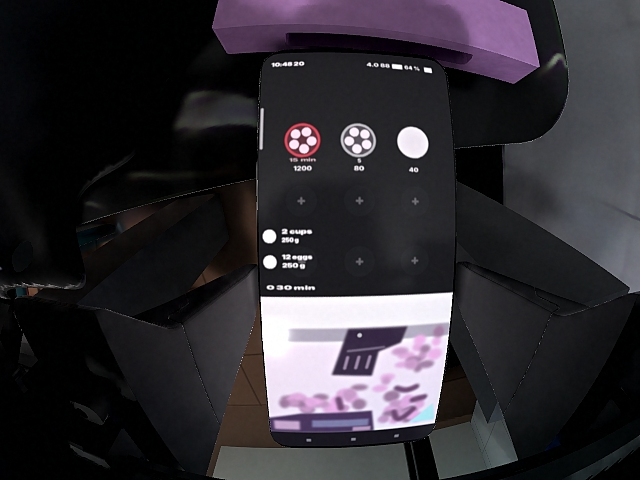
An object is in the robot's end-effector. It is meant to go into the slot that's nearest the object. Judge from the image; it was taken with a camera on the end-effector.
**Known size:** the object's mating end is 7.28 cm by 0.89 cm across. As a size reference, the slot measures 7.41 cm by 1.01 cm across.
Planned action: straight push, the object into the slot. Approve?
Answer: No. Tilt the object's rear end 3° left, pivoting on its leading end. Shift the object 10.3 mm right and 3.0 mm closer to the camera. Then push it straight in.

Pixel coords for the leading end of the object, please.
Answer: (355, 52)

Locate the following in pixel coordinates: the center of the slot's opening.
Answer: (381, 44)

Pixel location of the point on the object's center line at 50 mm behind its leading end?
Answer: (359, 174)

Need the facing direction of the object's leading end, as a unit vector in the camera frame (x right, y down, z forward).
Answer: [-0.01, -1.00, -0.07]

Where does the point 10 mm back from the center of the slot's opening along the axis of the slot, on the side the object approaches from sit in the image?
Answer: (382, 66)

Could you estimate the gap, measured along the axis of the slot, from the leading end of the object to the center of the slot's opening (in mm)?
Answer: 2.2 mm

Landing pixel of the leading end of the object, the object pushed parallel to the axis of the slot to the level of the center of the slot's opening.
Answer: (355, 47)

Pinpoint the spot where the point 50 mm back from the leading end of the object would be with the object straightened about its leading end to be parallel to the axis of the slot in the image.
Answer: (351, 174)

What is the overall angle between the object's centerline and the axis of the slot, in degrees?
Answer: 3°
